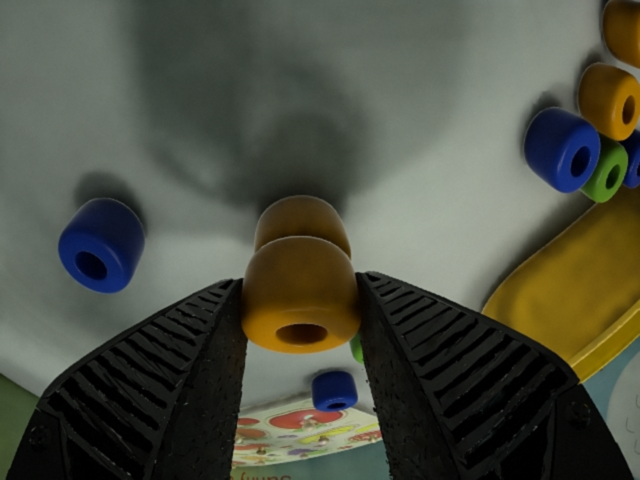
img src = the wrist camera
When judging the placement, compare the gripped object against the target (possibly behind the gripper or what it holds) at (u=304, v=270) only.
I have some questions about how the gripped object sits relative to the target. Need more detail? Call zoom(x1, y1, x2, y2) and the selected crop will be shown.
zoom(170, 160, 400, 390)
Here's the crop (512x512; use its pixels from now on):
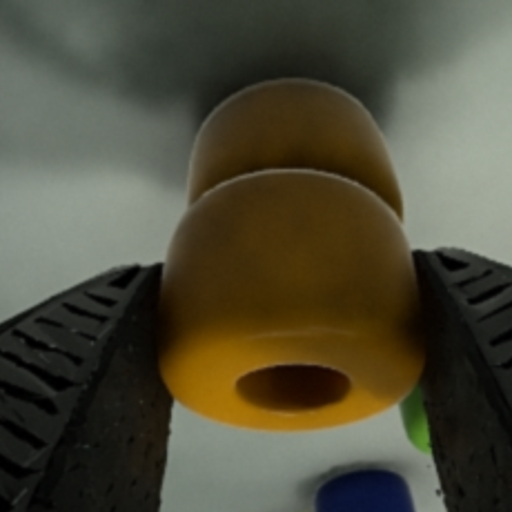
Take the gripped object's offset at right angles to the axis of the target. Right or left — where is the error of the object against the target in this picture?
Left
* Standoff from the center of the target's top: 2.4 mm
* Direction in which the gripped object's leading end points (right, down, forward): [-0.07, -0.73, 0.68]
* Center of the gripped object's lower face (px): (287, 241)
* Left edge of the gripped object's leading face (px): (176, 248)
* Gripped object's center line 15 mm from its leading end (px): (291, 355)
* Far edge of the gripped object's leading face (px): (296, 301)
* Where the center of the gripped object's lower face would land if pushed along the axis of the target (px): (286, 227)
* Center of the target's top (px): (299, 245)
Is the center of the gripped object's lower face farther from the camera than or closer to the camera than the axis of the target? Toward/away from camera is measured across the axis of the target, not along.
Closer
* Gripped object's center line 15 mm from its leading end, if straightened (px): (299, 344)
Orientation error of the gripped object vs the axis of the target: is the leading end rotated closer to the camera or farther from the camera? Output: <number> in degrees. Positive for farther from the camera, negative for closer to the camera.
-8
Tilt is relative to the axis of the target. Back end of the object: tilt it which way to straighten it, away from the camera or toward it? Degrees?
Toward the camera, 8°
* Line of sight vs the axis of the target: 45°
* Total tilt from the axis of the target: 9°
